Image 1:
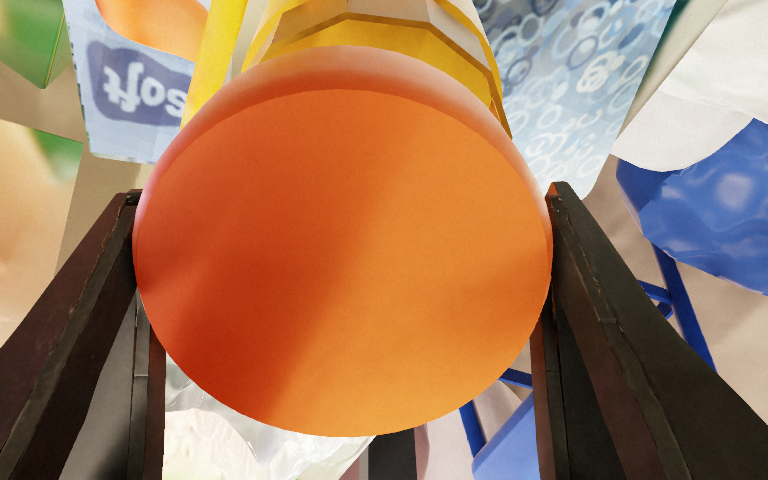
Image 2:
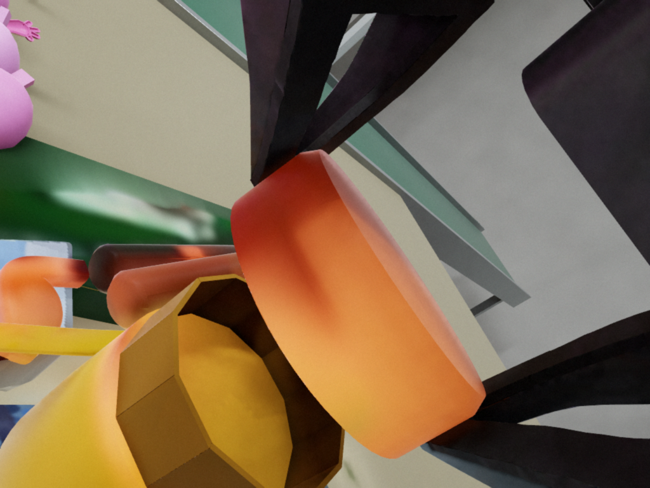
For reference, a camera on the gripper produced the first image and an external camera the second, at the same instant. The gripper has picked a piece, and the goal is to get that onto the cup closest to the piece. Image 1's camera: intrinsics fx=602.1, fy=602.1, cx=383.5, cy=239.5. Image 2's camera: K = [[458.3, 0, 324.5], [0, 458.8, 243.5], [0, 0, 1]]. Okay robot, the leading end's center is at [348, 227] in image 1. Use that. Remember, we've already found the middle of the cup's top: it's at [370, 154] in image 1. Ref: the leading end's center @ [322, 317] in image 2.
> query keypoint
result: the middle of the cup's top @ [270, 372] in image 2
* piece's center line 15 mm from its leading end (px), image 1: [346, 265]

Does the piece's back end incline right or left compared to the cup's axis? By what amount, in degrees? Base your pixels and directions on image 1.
right, 1°
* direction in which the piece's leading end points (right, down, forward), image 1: [-0.04, -0.47, 0.88]
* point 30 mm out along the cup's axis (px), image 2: [357, 316]
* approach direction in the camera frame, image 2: [-0.75, 0.56, 0.35]
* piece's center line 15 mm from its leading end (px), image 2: [373, 284]

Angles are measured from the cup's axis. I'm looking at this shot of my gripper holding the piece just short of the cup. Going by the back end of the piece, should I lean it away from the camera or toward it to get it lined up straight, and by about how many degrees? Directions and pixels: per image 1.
Away from the camera, 10°

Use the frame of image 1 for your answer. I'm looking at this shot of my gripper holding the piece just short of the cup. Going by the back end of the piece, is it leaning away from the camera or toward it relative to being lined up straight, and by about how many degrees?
Toward the camera, 10°
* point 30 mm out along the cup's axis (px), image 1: [370, 235]
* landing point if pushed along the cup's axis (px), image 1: [351, 166]

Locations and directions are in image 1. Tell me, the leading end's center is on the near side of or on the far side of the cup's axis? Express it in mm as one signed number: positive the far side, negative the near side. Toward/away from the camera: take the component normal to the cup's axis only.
3.2
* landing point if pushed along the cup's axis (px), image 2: [256, 362]
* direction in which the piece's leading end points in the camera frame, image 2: [-0.81, 0.55, 0.19]
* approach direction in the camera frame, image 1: [-0.01, -0.61, 0.79]
